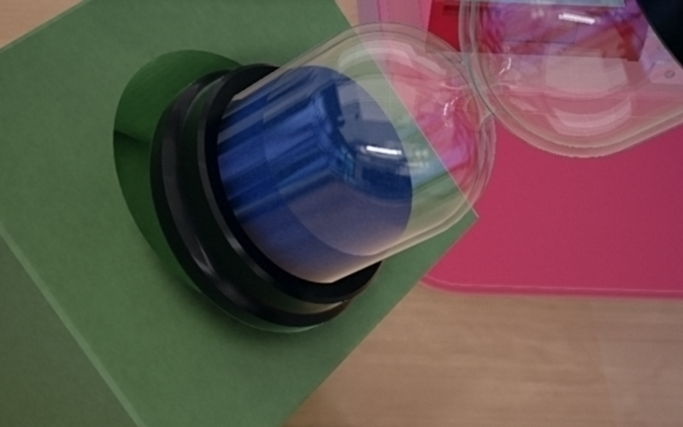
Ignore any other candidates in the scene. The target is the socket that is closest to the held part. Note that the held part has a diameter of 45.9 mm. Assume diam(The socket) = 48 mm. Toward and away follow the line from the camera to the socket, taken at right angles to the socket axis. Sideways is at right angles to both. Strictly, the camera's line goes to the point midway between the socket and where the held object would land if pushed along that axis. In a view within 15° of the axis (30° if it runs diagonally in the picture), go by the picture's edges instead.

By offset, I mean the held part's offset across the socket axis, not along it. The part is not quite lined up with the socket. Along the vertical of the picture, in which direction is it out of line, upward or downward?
Downward

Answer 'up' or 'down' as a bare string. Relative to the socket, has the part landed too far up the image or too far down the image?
down

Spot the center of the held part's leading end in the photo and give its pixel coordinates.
[255, 204]

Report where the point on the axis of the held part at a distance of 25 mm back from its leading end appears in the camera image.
[356, 150]

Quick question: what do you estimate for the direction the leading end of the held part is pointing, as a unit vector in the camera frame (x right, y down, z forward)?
[-0.65, 0.31, 0.69]

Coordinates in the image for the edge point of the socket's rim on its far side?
[308, 132]

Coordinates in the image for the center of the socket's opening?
[228, 177]

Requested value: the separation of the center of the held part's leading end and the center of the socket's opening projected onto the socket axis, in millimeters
5 mm

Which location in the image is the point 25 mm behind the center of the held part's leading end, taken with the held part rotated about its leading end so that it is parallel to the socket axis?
[354, 148]

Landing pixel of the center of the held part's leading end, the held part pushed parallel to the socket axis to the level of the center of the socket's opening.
[237, 214]

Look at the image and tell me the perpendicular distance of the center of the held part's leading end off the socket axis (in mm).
7 mm
